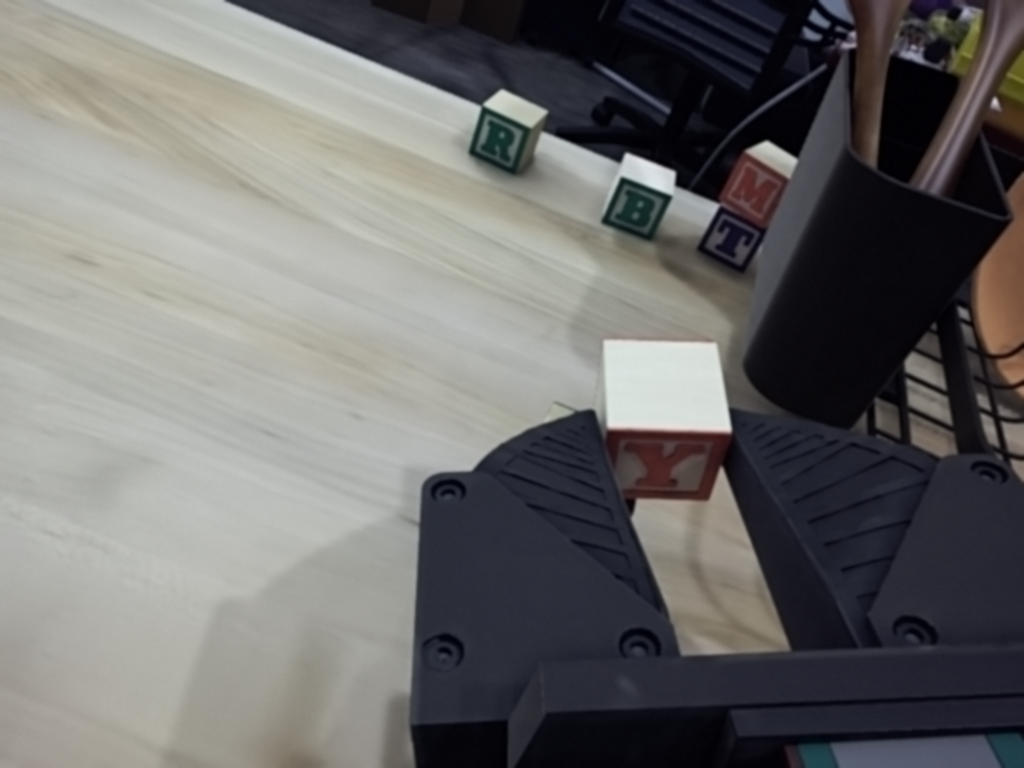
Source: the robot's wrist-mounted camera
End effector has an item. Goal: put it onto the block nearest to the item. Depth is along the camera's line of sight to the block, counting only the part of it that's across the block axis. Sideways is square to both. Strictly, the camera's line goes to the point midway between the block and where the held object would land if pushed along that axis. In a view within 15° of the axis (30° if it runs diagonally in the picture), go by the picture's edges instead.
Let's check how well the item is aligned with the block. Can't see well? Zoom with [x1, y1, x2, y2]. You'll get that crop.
[470, 310, 820, 660]
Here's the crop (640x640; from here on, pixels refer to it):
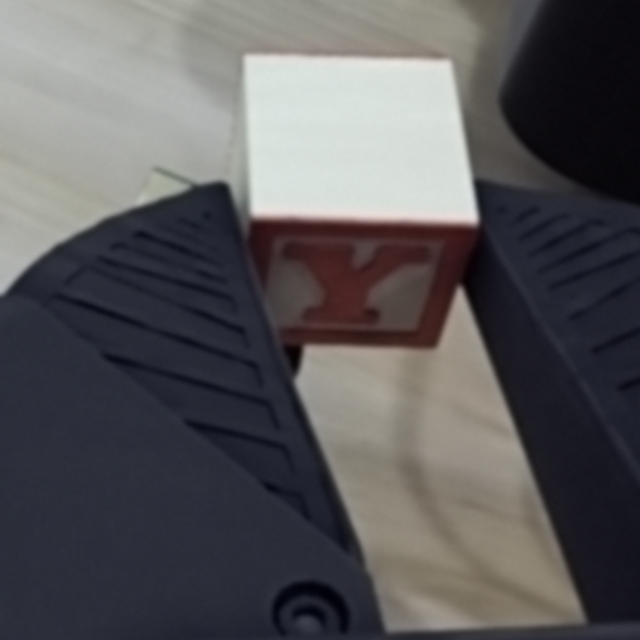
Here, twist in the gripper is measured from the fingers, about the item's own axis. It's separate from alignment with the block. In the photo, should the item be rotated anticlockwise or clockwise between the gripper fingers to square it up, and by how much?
It should be rotated 5° anticlockwise between the fingers.
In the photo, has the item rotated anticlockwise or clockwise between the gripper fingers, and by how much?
It has rotated 5° clockwise between the fingers.
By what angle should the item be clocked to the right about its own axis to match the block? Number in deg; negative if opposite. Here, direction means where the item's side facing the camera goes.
-13
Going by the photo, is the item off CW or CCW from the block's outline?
It's off 13° CCW.
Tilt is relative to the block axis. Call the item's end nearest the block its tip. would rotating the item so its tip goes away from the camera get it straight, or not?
no
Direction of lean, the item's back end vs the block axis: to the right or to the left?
Left
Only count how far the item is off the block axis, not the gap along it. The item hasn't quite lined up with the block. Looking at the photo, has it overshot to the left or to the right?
It has overshot to the right.
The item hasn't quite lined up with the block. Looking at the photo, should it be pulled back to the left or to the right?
It should be pulled back to the left.
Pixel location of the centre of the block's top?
(223, 263)
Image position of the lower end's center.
(326, 260)
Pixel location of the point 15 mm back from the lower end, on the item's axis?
(340, 198)
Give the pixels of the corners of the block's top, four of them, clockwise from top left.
(152, 164), (324, 233), (301, 372), (111, 296)
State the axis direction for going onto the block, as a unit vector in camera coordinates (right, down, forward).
[-0.29, 0.70, 0.65]
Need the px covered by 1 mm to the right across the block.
6.7
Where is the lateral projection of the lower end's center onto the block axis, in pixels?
(240, 232)
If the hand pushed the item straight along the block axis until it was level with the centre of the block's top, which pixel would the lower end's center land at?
(308, 291)
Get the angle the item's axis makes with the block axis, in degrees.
18
